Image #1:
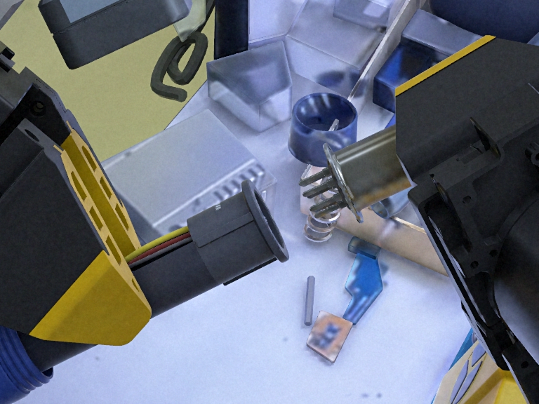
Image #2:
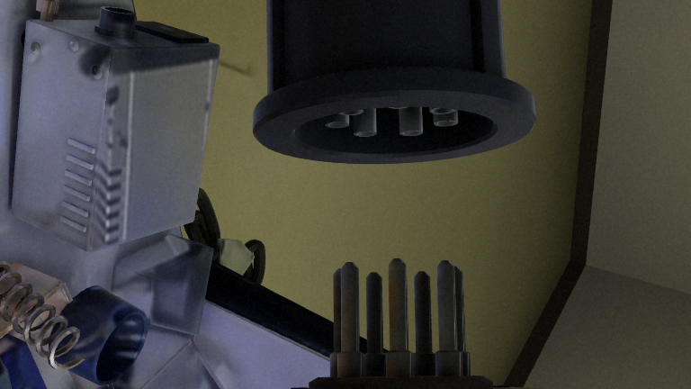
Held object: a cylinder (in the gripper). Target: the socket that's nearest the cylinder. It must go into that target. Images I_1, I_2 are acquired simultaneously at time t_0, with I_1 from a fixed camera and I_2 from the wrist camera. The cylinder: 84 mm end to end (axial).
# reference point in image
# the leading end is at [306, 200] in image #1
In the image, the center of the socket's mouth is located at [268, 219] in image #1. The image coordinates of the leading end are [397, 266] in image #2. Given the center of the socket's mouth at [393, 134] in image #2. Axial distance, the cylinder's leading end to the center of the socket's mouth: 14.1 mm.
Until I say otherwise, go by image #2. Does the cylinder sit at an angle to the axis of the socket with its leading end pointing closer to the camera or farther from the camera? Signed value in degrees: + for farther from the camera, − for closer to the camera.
2
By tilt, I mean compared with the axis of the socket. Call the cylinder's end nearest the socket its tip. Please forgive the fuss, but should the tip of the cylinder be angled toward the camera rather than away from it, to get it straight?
Yes
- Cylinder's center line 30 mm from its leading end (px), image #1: [389, 161]
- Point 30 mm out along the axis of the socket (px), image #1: [350, 178]
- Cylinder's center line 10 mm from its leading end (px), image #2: [399, 364]
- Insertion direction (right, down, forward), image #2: [-0.02, -0.99, 0.17]
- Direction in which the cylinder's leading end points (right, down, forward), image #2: [-0.01, -0.98, 0.20]
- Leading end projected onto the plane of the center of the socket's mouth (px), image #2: [393, 134]
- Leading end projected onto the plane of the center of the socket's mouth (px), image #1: [268, 219]
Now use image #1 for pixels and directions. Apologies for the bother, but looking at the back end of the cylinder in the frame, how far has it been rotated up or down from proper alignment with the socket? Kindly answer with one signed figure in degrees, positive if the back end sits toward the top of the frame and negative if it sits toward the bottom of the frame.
-2°
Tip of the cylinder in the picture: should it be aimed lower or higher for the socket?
lower
